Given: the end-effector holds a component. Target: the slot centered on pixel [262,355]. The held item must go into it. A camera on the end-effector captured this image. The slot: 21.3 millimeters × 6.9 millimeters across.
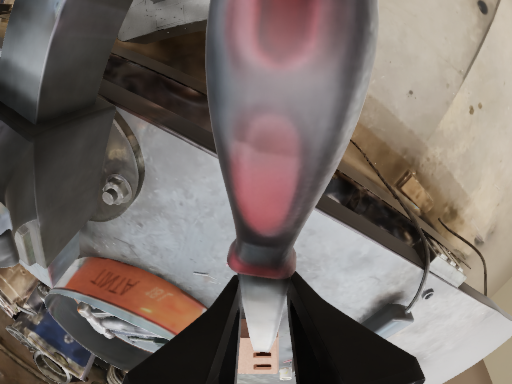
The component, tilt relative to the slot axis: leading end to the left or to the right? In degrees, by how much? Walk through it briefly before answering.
Leading end at (261, 350)
50 mm back along its center line: (262, 341)
If it were straight, that would be at (255, 353)
The difference has a component of 6.6 px to the right
At about 1.06 px/mm, that's 6.6 / 1.06 = 6.2 mm
Its rear end leans asin(6.2 / 50) = 7° that way, so its leading end points to the left
Final answer: left, 7°

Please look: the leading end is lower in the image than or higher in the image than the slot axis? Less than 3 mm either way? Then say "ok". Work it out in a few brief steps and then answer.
Leading end at (261, 350), slot at (262, 355)
Gap along the axis ≈ 15.2 mm
Pushed straight in, it lands at (262, 349)
Its miss has a component of 5.5 px toward the top of the picture
Scale that way ≈ 0.78 px/mm
Offset = 5.5 / 0.78 = 7.1 mm
Final answer: higher

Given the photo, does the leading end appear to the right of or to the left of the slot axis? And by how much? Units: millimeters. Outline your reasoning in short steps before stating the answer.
Leading end at (261, 350), slot at (262, 355)
Gap along the axis ≈ 15.2 mm
Pushed straight in, it lands at (262, 349)
Its miss has a component of 0.7 px to the right
Scale that way ≈ 0.84 px/mm
Offset = 0.7 / 0.84 = 0.8 mm
Final answer: right, 0.8 mm

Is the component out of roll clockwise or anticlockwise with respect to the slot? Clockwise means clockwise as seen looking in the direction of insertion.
clockwise

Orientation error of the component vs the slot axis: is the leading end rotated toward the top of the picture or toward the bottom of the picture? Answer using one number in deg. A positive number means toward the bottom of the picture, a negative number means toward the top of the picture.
13

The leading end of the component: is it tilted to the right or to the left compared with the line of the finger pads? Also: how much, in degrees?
left, 1°

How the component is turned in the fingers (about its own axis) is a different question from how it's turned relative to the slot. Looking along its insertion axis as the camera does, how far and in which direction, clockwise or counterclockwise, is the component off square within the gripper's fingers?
It's 8° clockwise off square in the fingers.

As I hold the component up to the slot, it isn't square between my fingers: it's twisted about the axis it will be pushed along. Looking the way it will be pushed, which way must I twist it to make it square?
Counterclockwise
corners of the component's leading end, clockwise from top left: (254, 347), (268, 349), (268, 352), (253, 350)
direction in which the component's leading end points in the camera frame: [0.01, 0.75, 0.66]
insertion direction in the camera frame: [0.13, 0.57, 0.81]
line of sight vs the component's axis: 10°
